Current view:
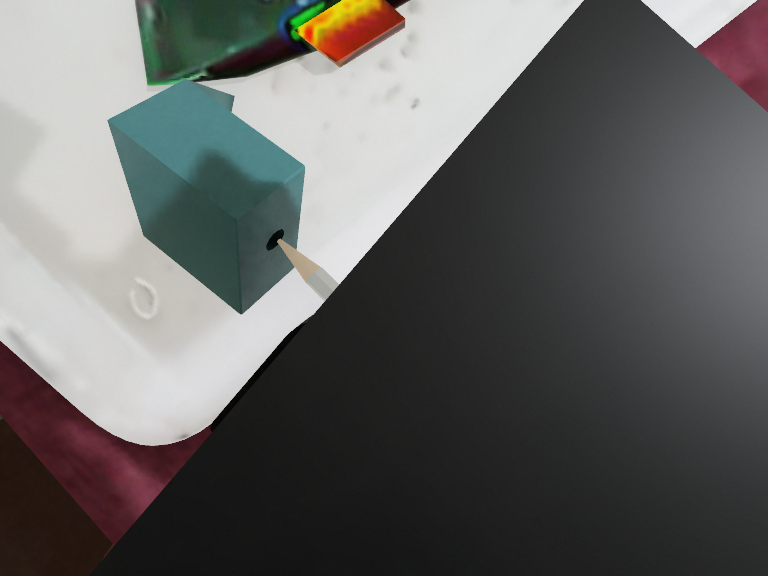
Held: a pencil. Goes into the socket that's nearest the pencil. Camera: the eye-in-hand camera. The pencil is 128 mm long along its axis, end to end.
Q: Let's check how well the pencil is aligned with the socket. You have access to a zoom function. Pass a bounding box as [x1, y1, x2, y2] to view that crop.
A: [240, 190, 350, 300]
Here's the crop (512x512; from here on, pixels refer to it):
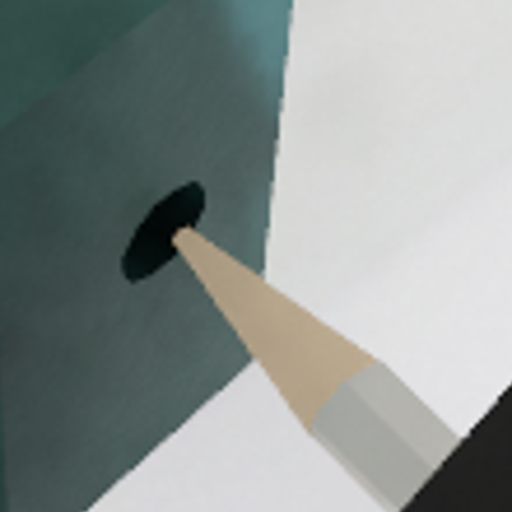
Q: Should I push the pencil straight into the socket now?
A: No. Tilt the pencil's back end 7 degrees toward the top of the picture, pivoting on its leading end. Shift the pencil 1.8 mm toward the viewer. Then push it straight in.
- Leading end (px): (181, 234)
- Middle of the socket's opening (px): (164, 232)
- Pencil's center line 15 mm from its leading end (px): (359, 411)
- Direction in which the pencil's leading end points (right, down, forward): [-0.71, -0.68, 0.17]
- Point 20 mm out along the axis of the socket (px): (435, 440)
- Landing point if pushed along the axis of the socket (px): (179, 232)
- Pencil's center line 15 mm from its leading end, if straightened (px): (380, 387)
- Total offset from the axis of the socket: 1.8 mm
